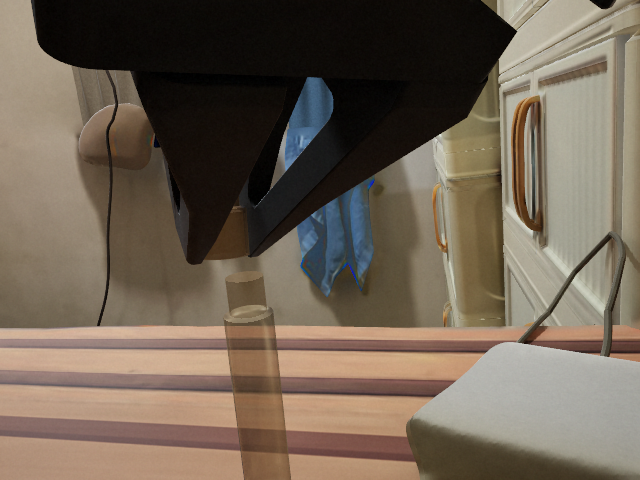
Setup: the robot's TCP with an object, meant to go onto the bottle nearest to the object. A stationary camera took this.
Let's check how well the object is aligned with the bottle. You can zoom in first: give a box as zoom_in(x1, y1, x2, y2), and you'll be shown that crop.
zoom_in(140, 170, 280, 310)
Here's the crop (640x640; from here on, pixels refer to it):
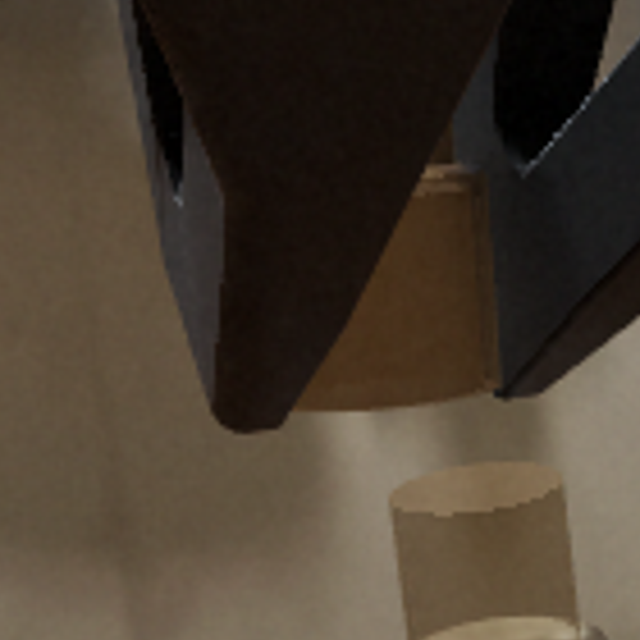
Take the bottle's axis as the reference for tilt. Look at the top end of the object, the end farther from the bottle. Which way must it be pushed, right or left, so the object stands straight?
Left
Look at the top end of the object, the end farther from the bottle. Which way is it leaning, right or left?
Right
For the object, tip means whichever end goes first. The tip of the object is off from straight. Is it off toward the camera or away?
toward
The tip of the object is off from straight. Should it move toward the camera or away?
away
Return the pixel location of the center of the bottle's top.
(476, 487)
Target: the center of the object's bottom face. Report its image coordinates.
(384, 393)
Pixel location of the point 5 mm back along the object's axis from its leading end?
(377, 310)
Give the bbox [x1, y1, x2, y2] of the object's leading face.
[265, 376, 500, 412]
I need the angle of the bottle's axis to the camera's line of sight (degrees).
74
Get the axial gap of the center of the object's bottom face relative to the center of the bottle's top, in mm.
6
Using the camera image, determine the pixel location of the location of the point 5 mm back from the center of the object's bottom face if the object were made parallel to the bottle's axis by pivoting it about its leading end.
(373, 312)
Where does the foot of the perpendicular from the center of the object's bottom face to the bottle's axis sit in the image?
(463, 385)
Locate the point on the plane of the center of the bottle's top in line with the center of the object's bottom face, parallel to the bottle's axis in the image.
(397, 496)
